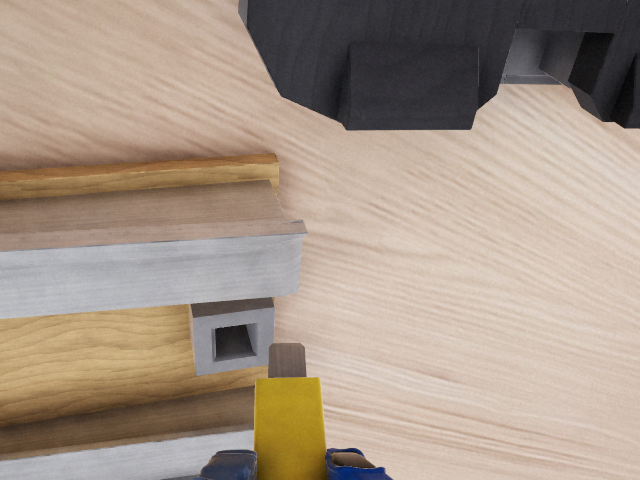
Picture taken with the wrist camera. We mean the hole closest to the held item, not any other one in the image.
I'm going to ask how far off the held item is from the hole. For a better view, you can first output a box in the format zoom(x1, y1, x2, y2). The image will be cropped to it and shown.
zoom(130, 210, 400, 480)
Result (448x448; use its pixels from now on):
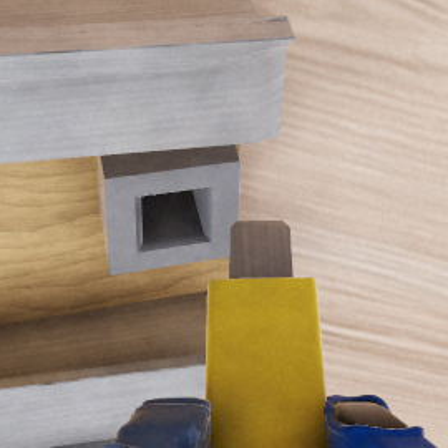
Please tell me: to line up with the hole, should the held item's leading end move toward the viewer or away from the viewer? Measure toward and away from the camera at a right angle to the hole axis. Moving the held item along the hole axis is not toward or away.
Away
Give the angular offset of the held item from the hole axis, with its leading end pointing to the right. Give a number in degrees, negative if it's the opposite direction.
12
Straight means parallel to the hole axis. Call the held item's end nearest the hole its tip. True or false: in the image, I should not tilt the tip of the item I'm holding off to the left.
False
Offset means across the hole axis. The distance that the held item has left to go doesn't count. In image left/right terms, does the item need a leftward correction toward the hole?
Yes
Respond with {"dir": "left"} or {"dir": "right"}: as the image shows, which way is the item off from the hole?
{"dir": "right"}
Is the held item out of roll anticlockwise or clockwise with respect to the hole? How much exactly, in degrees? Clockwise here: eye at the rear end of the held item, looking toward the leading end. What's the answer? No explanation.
1° anticlockwise
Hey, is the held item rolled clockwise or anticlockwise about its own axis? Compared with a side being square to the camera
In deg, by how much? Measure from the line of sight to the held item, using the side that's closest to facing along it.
2° clockwise
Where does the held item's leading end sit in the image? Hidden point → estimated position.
[258, 236]
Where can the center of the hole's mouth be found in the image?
[174, 219]
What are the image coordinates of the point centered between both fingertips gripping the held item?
[265, 426]
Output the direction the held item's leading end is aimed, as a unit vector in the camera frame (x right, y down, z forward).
[-0.07, -0.59, 0.80]
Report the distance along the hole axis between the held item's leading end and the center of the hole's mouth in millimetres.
12 mm
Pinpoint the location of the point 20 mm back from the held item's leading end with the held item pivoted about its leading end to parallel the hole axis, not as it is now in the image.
[283, 311]
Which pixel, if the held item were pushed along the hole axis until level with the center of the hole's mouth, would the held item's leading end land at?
[245, 195]
